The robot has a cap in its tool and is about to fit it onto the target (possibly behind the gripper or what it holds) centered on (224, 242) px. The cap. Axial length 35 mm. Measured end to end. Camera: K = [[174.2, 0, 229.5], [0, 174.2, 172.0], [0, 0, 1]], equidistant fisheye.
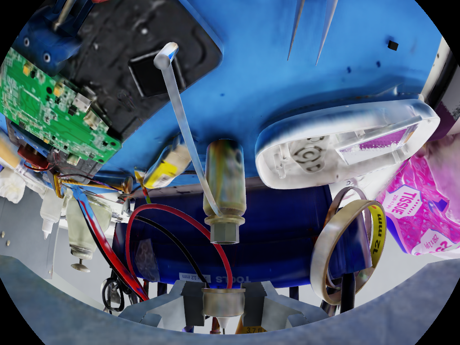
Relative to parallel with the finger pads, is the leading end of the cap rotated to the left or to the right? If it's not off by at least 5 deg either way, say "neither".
neither

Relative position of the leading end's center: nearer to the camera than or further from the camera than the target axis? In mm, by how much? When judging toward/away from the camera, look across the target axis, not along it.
Hard to tell from this view: somewhere between 6.0 mm nearer and 12.0 mm further. I'd look again from closer, or from another side.

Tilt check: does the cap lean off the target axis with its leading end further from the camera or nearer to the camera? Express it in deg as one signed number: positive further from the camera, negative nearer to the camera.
7
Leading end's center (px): x=223, y=288
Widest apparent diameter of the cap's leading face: 44 px
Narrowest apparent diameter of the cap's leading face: 1 px
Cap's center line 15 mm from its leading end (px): x=223, y=319
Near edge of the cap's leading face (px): x=223, y=289
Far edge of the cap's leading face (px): x=223, y=288
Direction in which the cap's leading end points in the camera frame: [-0.01, -0.80, 0.60]

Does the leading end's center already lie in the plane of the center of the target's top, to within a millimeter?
No
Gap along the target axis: 22.3 mm
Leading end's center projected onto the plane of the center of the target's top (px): x=223, y=242
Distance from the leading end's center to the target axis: 2.0 mm
